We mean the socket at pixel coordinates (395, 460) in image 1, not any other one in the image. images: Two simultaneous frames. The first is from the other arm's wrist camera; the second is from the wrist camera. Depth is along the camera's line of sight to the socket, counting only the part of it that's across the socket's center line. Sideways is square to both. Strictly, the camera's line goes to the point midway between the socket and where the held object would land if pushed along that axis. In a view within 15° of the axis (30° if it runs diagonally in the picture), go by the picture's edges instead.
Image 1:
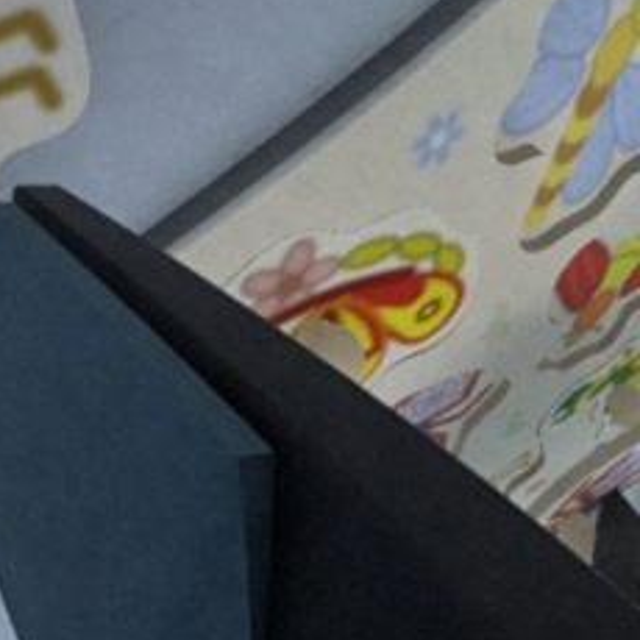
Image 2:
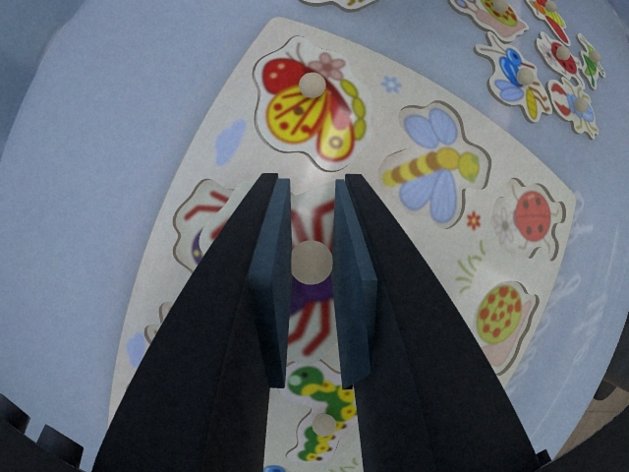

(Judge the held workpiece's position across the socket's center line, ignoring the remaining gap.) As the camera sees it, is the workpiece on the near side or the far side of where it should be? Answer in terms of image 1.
the near side
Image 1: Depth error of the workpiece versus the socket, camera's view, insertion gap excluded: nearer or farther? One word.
nearer
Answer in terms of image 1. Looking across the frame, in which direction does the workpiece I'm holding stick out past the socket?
To the right.
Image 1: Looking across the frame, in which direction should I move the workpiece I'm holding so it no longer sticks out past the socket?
To the left.
